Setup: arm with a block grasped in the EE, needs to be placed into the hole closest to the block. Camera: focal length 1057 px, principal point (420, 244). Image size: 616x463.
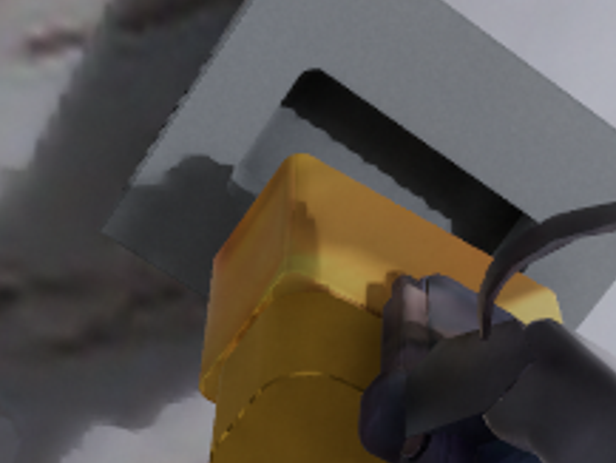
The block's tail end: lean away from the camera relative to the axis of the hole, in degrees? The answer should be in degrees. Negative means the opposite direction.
+18

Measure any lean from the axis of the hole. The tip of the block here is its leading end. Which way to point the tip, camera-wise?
Away from the camera.

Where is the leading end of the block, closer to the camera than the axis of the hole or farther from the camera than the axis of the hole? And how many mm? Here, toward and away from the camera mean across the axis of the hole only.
Farther, 7.5 mm

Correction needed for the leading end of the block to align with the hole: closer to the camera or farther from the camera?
Closer

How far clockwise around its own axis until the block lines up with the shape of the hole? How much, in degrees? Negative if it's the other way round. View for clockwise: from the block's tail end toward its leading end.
+2

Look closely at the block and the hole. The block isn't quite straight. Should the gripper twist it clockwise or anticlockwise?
clockwise

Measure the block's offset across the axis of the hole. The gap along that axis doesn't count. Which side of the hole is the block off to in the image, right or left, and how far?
Left, 1.6 mm

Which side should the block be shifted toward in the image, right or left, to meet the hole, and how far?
Right, 1.6 mm
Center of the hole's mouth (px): (389, 212)
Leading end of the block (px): (389, 282)
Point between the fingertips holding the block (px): (400, 386)
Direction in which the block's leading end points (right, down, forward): [-0.07, -0.56, 0.83]

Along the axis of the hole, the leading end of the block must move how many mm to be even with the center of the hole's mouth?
Can't tell exactly from nearly end-on: roughly 10 to 34 mm. A look from the side would settle it.
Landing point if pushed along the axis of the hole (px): (385, 245)
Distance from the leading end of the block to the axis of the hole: 7.7 mm
